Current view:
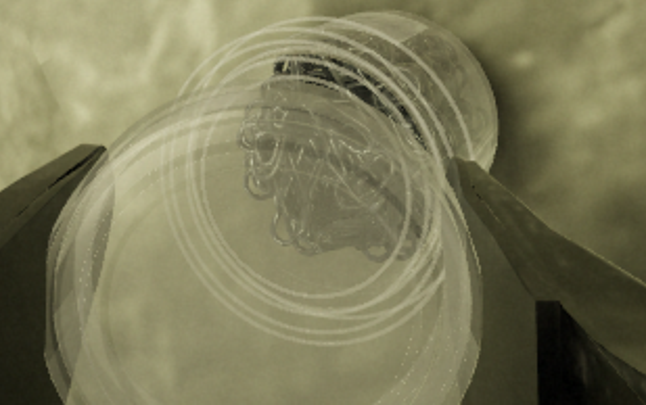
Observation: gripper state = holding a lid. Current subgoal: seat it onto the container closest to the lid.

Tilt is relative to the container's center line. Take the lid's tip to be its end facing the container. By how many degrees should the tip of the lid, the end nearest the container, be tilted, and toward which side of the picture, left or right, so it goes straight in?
21° to the right
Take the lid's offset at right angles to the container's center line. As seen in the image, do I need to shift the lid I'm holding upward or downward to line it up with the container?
upward
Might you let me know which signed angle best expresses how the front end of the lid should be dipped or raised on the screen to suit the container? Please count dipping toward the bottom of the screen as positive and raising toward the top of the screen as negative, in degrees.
+3°
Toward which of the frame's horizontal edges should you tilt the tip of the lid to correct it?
Toward the bottom edge
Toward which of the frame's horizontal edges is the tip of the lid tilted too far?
Toward the top edge
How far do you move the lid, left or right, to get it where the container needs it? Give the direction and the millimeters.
8.4 mm left
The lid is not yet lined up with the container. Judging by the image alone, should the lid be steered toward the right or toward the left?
Toward the left
